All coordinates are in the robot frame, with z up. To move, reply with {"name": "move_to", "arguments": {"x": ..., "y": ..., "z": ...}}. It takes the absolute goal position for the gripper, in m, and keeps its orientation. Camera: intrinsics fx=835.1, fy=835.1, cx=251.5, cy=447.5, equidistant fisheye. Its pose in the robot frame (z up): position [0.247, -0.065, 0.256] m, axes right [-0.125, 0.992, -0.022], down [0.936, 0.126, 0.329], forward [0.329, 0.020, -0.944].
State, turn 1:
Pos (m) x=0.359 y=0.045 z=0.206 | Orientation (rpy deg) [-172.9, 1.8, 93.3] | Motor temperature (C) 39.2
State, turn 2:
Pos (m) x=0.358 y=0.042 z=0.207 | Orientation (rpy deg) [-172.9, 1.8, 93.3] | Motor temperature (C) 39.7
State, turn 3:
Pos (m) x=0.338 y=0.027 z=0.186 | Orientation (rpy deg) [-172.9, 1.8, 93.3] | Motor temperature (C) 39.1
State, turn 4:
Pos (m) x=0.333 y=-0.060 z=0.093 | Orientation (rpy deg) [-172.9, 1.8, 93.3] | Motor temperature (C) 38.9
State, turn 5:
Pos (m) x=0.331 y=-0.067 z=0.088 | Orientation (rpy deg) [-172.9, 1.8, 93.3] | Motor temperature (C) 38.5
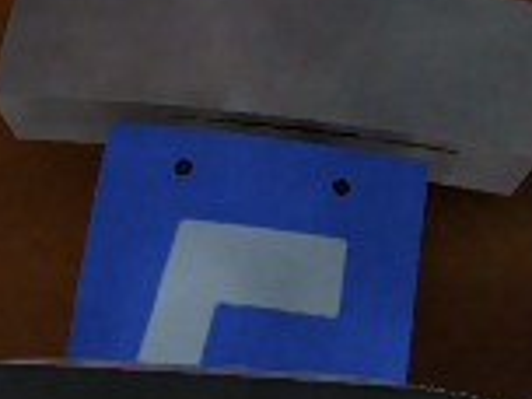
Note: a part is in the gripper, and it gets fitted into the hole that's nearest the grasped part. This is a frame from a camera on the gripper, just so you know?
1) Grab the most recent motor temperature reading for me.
38.5 C
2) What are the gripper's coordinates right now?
x=0.331 y=-0.067 z=0.088
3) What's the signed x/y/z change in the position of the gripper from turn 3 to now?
x=-0.007 y=-0.094 z=-0.098
